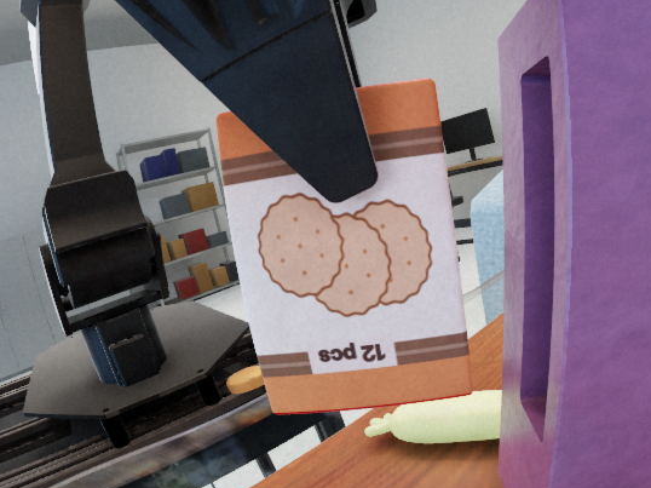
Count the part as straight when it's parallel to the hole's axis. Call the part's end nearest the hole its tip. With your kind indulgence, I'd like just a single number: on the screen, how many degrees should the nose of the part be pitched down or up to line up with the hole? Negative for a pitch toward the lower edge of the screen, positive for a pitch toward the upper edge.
-5.6°
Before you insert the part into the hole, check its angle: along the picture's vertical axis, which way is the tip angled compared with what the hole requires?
Up
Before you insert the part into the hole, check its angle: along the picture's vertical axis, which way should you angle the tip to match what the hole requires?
Down
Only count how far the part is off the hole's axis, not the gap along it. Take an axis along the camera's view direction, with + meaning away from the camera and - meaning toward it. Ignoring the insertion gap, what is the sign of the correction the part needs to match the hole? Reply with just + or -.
-
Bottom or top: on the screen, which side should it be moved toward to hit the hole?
bottom
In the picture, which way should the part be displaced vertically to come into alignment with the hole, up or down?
Down
